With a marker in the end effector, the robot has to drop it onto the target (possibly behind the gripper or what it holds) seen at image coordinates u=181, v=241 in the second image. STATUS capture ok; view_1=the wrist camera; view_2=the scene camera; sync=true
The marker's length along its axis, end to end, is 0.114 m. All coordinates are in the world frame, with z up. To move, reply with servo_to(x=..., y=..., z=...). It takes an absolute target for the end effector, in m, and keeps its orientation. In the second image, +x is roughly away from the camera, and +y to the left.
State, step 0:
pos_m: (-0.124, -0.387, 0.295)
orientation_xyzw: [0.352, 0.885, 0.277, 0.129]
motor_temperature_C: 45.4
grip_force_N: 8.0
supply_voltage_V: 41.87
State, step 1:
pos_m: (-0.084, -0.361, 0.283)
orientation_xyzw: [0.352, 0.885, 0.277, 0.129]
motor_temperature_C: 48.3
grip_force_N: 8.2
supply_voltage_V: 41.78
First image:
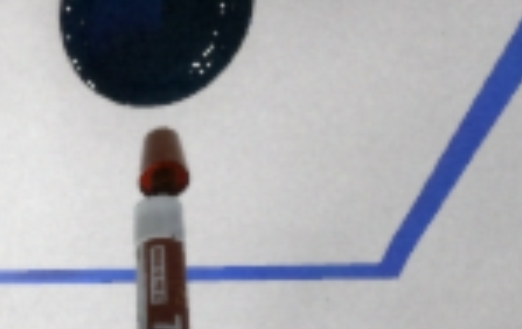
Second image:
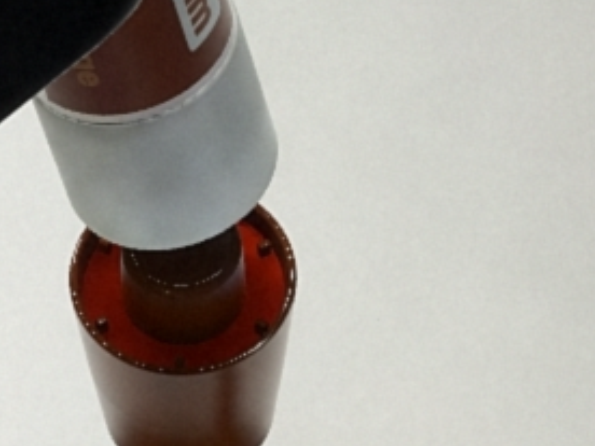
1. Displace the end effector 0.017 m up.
servo_to(x=-0.084, y=-0.361, z=0.300)

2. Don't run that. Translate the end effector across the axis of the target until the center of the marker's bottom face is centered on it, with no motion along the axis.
servo_to(x=-0.088, y=-0.362, z=0.283)
